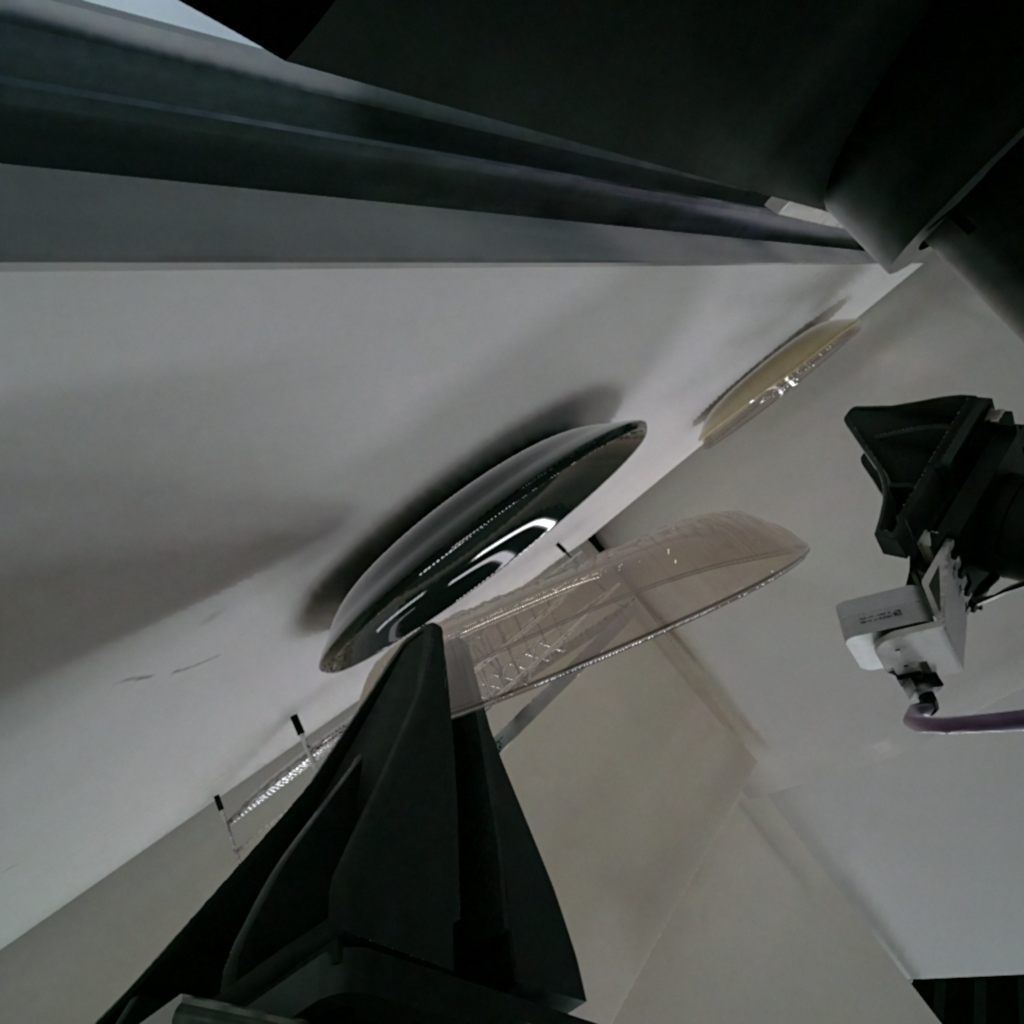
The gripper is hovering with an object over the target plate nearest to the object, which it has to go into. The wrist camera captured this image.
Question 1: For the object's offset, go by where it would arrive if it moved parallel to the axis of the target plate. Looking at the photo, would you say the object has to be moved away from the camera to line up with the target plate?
Yes
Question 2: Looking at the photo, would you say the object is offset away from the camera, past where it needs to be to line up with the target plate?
No
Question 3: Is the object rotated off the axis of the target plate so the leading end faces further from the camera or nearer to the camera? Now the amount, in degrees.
1 deg nearer
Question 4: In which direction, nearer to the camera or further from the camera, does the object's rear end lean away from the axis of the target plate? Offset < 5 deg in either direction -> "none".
none
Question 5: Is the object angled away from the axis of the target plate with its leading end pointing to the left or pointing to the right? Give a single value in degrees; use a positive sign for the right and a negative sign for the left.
15
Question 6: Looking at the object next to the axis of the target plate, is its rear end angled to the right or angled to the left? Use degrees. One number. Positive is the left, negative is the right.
15
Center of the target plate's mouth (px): (494, 552)
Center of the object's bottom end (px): (547, 576)
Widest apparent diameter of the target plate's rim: 388 px
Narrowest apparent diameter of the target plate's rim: 45 px
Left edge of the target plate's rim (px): (345, 666)
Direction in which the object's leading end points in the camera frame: [-0.38, -0.91, 0.14]
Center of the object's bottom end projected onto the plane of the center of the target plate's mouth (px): (510, 528)
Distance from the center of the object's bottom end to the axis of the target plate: 31.4 mm
